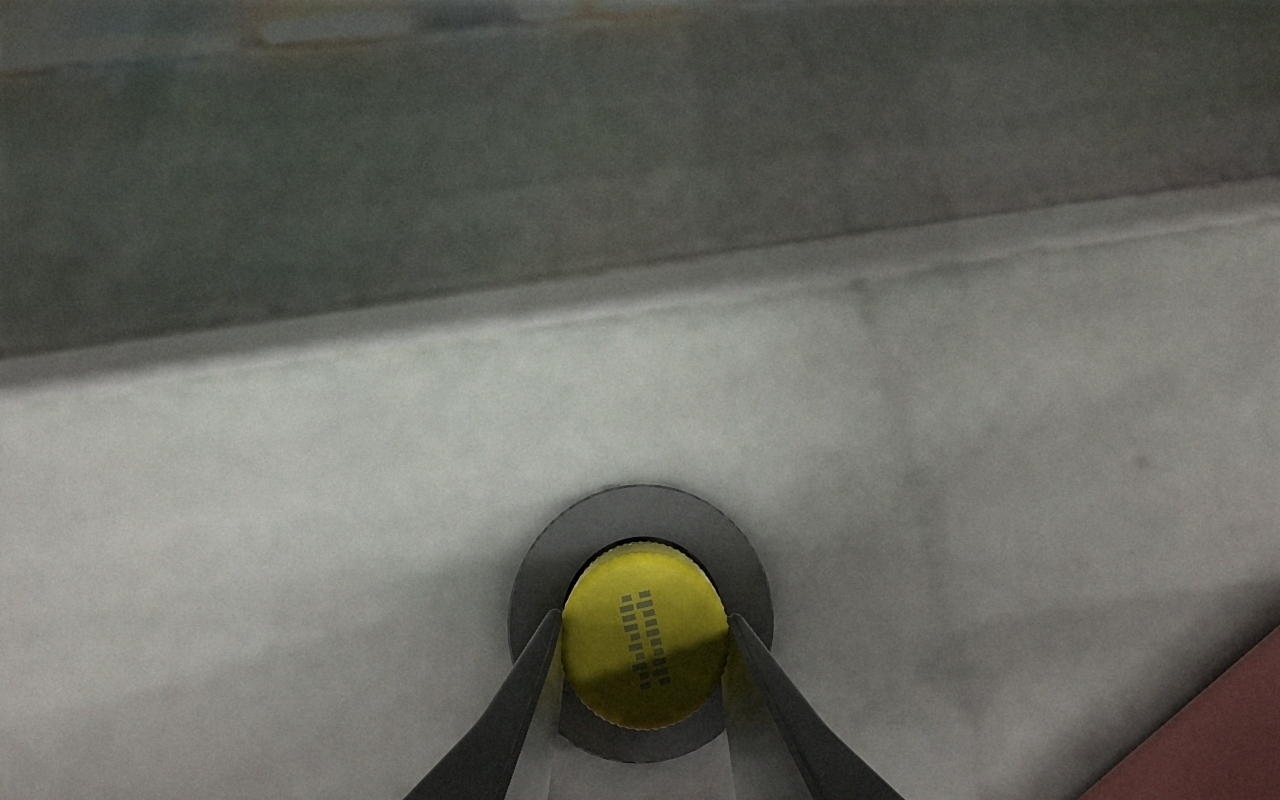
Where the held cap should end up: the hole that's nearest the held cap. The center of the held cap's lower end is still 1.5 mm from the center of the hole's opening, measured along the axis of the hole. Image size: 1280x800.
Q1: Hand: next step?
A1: Tilt the held cap's back end 5° right, pivoting on its leading end. Then guide it straight in.
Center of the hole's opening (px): [643, 619]
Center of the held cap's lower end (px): [643, 618]
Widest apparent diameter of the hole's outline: 170 px
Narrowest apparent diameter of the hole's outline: 161 px
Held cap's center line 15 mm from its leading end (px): [643, 635]
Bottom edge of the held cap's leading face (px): [643, 698]
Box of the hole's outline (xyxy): [561, 536, 723, 706]
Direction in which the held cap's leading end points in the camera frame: [0.00, 0.14, 0.99]
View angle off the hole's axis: 12°
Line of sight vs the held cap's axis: 11°
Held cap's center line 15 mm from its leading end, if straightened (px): [650, 634]
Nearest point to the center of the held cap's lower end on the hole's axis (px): [643, 621]
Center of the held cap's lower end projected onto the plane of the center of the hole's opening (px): [642, 616]
